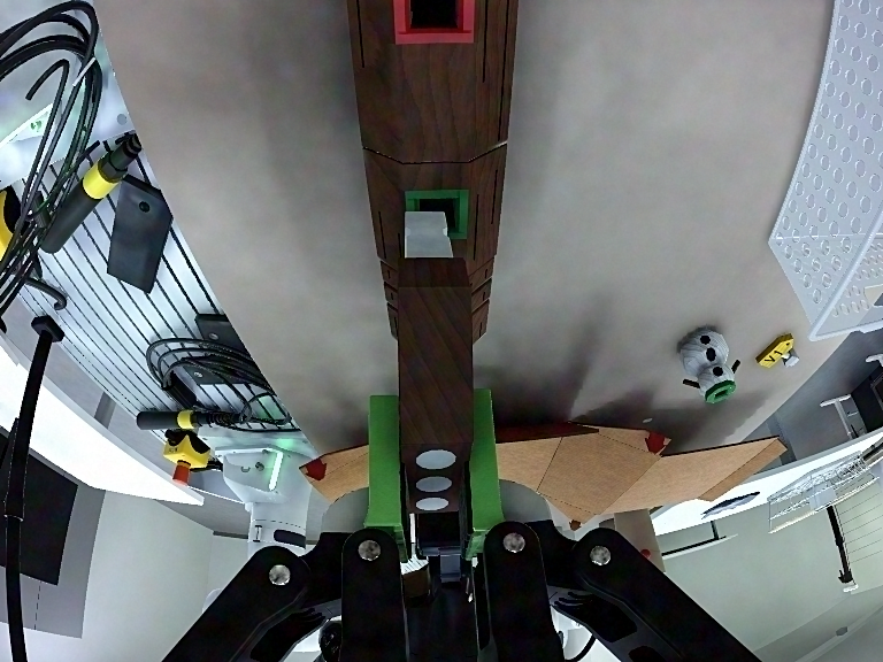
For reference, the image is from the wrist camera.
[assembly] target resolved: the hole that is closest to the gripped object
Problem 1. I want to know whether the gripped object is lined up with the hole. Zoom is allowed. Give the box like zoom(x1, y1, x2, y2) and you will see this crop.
zoom(280, 170, 520, 410)
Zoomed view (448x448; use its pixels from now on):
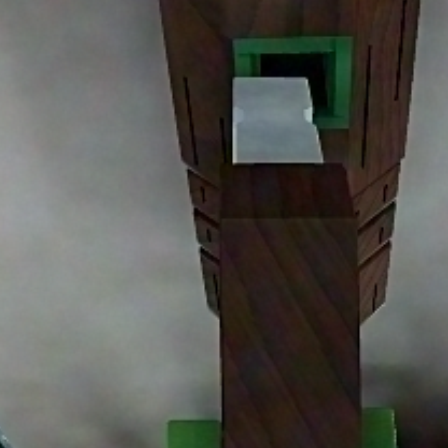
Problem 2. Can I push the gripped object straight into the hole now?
Not yet. Swing the gripped object's back end 2 degrees left and 8 degrees away from the camera, pivoting on its leading end. Roll it 4 degrees counterclockwise, as seen from its back end. Shift the gripped object 4.5 mm right and 4.5 mm away from the camera. Then slide it straight in.
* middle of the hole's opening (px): (293, 85)
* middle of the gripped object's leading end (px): (268, 99)
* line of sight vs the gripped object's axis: 28 degrees
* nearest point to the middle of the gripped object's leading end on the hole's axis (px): (295, 119)
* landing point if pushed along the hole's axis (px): (267, 66)
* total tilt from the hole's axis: 8 degrees
